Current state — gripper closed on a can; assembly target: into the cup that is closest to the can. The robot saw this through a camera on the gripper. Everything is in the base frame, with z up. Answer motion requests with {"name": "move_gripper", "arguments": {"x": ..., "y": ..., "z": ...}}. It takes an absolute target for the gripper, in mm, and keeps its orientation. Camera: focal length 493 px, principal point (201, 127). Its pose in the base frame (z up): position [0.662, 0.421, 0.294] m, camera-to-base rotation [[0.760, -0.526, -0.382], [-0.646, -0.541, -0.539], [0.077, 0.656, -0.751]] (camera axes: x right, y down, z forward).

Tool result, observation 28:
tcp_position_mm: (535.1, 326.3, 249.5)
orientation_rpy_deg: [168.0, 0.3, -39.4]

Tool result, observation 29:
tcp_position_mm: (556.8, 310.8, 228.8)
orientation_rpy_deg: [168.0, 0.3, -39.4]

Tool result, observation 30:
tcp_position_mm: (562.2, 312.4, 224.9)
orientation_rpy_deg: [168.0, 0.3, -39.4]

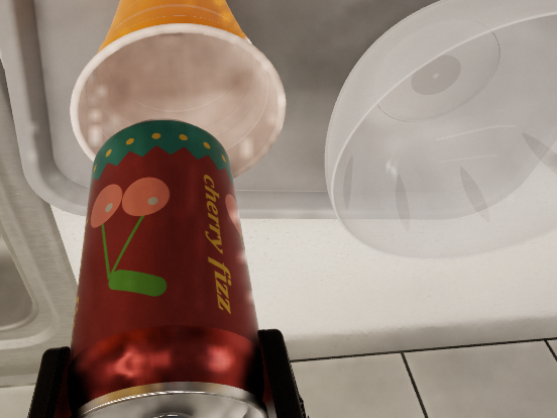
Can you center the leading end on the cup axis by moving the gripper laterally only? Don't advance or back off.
{"name": "move_gripper", "arguments": {"x": 576.6, "y": 316.3, "z": 224.9}}
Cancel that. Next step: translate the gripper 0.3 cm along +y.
{"name": "move_gripper", "arguments": {"x": 562.2, "y": 315.4, "z": 224.9}}
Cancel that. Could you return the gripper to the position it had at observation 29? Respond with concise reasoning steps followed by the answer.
Now at (562.2, 312.4, 224.9)
Move by (-5.4, -1.6, 3.9)
x: 562.2 - 5.4 = 556.8
y: 312.4 - 1.6 = 310.8
z: 224.9 + 3.9 = 228.8
Final answer: {"name": "move_gripper", "arguments": {"x": 556.8, "y": 310.8, "z": 228.8}}
